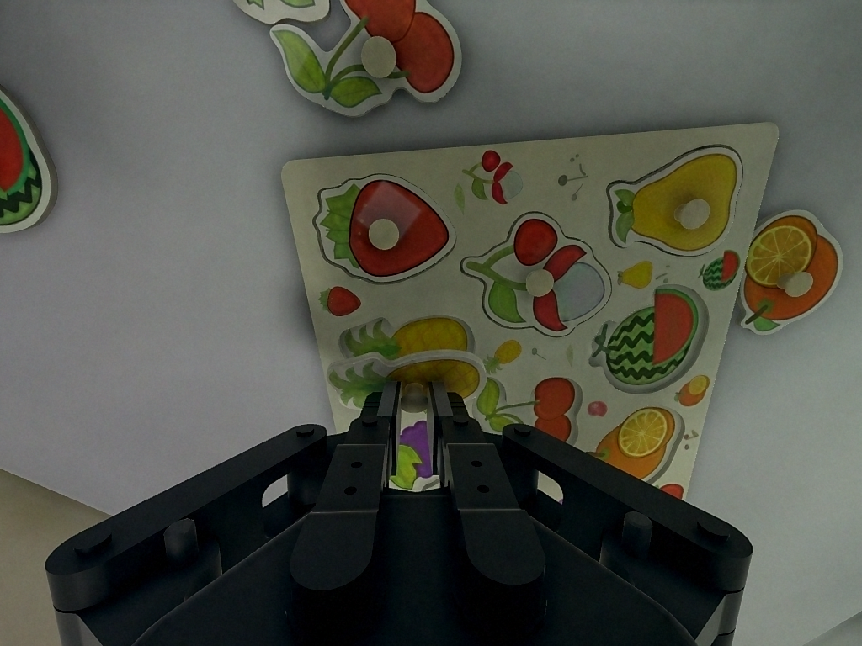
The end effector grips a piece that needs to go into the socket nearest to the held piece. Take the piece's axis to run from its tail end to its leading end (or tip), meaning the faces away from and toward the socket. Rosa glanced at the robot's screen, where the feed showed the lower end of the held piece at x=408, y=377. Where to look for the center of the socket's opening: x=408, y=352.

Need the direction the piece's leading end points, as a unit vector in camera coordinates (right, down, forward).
[-0.03, -0.70, 0.71]

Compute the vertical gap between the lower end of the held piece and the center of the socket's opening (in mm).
29.4

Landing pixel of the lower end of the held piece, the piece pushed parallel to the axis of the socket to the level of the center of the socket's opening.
x=408, y=349

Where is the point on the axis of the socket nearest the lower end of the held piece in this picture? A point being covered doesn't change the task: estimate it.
x=409, y=381

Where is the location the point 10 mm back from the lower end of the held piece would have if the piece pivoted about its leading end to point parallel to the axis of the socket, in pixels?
x=409, y=389

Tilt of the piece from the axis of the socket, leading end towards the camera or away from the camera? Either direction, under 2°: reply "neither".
towards

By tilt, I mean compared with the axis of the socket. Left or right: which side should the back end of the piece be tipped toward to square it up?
Right

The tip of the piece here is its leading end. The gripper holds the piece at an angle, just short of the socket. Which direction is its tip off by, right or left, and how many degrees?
Right, 2 degrees

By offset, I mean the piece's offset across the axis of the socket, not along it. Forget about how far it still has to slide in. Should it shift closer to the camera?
No

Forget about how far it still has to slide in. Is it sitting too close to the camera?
Yes
